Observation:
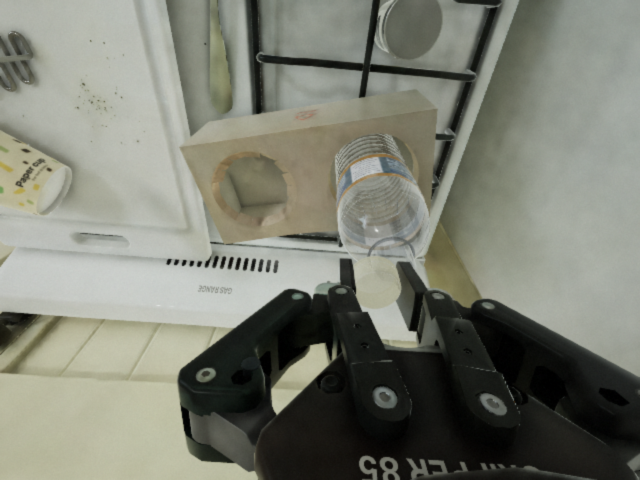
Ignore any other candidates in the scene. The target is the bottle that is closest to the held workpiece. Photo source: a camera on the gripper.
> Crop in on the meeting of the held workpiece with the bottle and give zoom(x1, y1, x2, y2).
zoom(310, 180, 460, 330)
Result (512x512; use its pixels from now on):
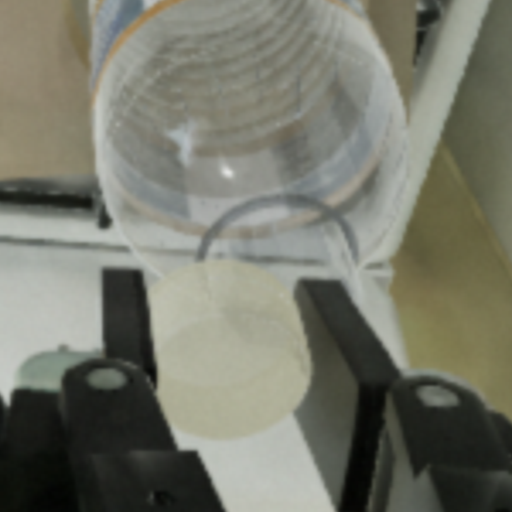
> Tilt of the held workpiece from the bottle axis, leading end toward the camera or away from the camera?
away
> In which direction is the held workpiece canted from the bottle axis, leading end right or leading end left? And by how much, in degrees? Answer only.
left, 1.6°
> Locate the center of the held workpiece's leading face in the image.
[216, 328]
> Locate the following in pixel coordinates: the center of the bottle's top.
[286, 303]
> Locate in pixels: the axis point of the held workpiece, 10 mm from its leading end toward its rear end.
[223, 366]
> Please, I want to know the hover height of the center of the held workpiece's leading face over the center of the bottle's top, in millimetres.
4 mm
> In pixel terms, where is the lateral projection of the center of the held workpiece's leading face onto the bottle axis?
[290, 318]
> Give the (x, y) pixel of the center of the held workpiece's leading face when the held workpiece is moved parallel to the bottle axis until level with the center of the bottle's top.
[213, 313]
